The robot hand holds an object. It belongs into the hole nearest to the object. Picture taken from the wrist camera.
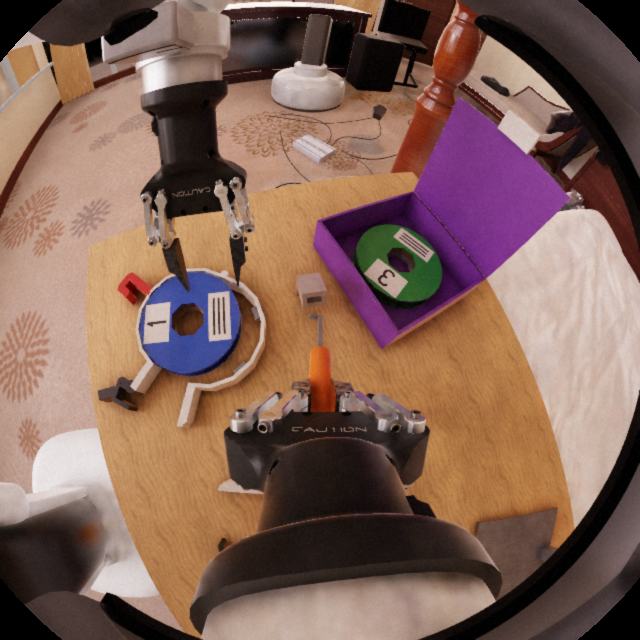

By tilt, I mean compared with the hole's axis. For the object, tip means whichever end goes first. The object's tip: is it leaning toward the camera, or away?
away
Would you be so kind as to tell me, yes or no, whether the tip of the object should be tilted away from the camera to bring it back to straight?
No
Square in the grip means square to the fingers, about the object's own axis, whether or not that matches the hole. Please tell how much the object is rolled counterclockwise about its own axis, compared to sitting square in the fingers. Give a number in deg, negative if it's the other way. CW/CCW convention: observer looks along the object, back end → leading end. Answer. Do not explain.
-6
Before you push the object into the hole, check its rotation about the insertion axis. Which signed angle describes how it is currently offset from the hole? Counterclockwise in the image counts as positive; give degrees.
-9°
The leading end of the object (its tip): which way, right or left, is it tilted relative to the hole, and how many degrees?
Right, 12°
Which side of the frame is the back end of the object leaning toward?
Left
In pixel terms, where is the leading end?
(315, 316)
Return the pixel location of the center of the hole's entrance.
(314, 299)
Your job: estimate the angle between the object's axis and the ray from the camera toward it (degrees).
40 degrees
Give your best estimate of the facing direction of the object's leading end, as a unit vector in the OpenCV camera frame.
[0.00, -0.65, 0.76]
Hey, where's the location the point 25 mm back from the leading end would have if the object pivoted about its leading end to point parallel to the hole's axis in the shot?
(320, 332)
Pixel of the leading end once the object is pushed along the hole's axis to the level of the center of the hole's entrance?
(310, 301)
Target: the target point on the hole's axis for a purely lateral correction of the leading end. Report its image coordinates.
(319, 314)
